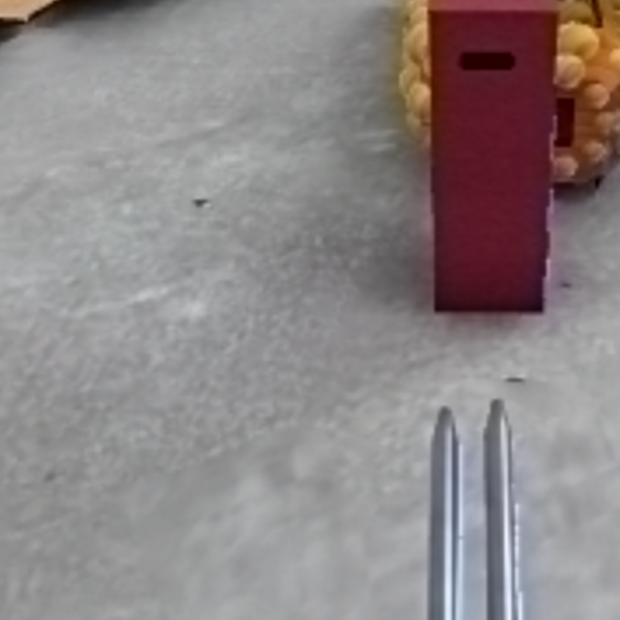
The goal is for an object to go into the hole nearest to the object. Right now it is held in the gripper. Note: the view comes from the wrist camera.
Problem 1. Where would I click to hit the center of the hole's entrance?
(486, 61)
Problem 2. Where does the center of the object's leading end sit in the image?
(471, 406)
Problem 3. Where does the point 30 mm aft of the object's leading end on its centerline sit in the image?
(472, 545)
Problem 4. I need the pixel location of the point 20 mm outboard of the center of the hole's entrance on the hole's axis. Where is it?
(489, 100)
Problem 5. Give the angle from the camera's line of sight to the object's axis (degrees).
40°
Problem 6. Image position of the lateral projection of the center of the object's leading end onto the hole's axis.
(505, 397)
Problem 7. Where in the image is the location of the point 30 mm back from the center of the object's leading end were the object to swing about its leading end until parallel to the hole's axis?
(473, 549)
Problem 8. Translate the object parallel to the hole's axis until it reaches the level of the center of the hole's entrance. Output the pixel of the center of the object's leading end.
(462, 68)
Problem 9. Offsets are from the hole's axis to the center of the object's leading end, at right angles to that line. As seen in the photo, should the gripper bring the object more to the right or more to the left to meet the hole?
It should bring it more to the right.
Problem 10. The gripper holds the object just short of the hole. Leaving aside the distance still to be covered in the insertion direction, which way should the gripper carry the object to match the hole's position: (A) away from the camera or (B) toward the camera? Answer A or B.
B
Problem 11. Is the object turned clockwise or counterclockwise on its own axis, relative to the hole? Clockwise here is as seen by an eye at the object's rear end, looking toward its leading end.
counterclockwise
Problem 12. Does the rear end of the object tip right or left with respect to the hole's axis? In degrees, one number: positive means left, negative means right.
0
